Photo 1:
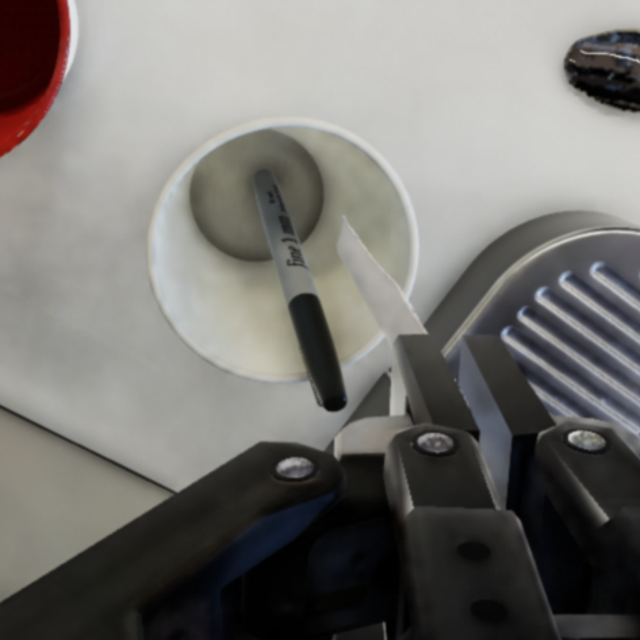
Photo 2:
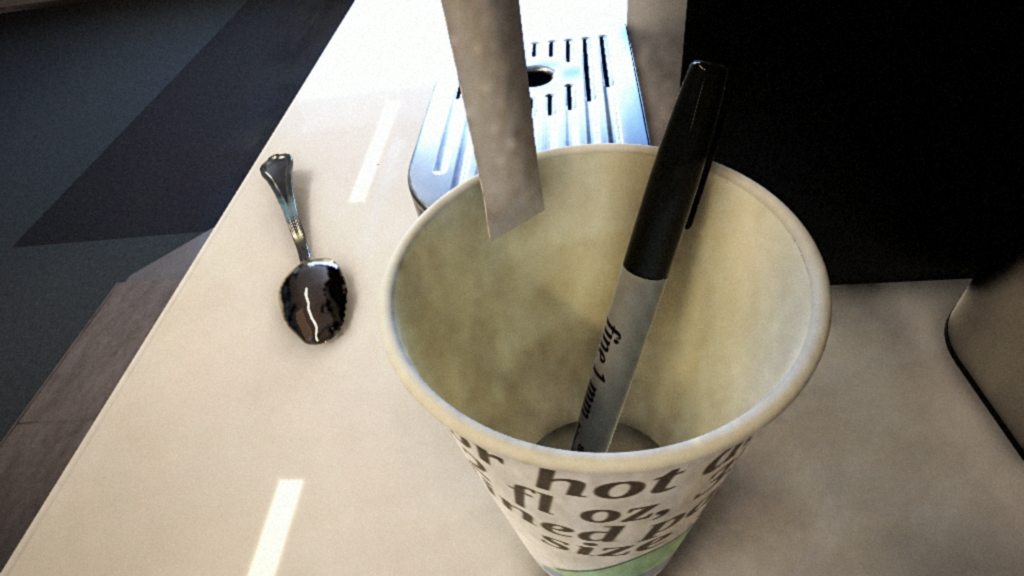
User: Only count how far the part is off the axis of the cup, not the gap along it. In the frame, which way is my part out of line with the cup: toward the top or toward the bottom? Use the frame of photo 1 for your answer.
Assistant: top
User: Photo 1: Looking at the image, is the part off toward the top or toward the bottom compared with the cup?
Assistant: It's off toward the top of the image.
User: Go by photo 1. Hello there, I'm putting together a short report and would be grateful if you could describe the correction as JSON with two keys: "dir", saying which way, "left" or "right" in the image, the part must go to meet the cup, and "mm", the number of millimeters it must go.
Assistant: {"dir": "left", "mm": 19.1}
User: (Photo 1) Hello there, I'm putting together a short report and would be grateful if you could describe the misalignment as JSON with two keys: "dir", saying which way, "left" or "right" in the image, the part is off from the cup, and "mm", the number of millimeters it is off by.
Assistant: {"dir": "right", "mm": 19.1}
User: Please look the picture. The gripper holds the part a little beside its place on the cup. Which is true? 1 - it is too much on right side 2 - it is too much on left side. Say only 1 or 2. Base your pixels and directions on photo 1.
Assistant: 1
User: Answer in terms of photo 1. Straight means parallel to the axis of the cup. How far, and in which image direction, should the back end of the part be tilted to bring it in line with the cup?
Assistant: 4° to the right
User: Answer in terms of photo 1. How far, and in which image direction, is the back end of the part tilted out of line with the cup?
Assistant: 4° to the left
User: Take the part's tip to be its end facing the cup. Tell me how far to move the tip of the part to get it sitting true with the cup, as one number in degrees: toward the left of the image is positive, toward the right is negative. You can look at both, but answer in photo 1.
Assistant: 4°
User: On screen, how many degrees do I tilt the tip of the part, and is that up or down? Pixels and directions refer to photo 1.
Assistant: 2°, up
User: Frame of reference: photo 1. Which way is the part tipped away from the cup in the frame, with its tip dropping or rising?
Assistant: dropping
